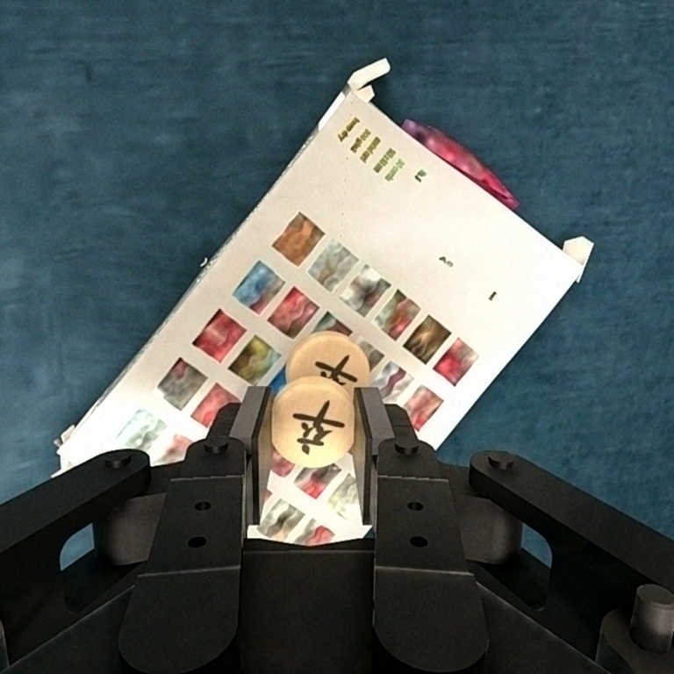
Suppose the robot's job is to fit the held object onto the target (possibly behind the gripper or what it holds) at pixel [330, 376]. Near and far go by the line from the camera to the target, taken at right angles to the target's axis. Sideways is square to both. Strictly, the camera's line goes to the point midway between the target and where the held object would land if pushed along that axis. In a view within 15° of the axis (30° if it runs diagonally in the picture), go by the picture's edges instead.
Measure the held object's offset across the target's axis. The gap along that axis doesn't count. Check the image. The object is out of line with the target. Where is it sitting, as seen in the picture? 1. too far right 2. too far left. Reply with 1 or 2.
2
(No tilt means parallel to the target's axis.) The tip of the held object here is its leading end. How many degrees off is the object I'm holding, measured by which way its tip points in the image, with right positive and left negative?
7°
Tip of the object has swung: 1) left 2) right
2
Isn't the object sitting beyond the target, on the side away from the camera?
Yes
